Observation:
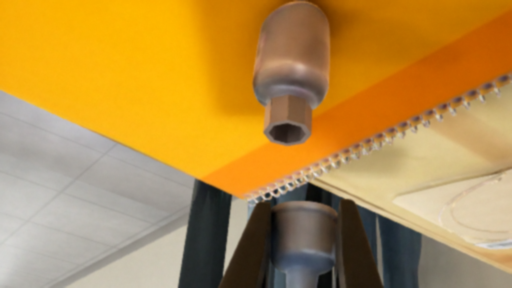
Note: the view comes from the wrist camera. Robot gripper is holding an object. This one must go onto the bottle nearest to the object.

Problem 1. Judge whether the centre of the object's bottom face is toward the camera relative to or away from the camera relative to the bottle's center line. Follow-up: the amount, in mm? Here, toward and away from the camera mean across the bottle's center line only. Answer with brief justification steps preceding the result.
Leading end at (303, 214), bottle at (287, 133)
Gap along the axis ≈ 22.2 mm
Pushed straight on, it lands at (305, 139)
Its miss has a component of 4.7 px away from the camera
Scale that way ≈ 2.01 px/mm
Offset = 4.7 / 2.01 = 2.3 mm
So: away, 2.3 mm

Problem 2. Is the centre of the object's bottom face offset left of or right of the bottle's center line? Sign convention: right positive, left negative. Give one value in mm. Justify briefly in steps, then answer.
Leading end at (303, 214), bottle at (287, 133)
Gap along the axis ≈ 22.2 mm
Pushed straight on, it lands at (305, 139)
Its miss has a component of 18.8 px right
Scale that way ≈ 3.73 px/mm
Offset = 18.8 / 3.73 = 5.0 mm
So: 5.0
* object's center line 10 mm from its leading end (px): (301, 253)
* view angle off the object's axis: 66 deg
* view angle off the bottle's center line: 57 deg
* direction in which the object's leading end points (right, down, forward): [0.08, -0.85, 0.52]
